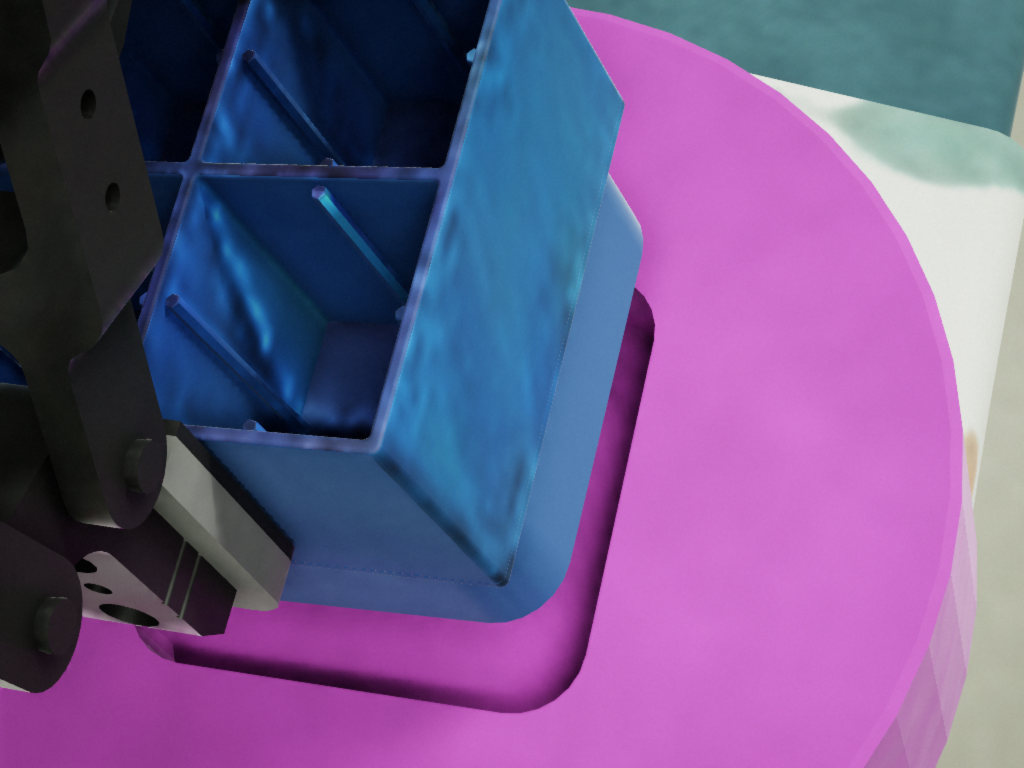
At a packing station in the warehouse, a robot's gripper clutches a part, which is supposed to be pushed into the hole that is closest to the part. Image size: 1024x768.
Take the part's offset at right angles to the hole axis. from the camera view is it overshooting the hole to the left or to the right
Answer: to the right
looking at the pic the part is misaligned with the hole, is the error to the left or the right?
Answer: to the right
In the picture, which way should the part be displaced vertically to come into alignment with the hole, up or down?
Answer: Down
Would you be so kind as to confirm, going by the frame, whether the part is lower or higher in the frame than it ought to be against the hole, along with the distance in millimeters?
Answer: Higher, 6 mm
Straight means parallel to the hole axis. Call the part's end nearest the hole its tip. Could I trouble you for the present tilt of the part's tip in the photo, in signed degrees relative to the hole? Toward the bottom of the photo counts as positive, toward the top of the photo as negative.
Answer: +1.9°
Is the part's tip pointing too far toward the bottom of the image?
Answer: Yes
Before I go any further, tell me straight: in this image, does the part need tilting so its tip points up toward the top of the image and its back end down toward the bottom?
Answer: Yes
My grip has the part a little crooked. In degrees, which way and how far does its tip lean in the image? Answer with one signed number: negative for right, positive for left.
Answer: -7.8°
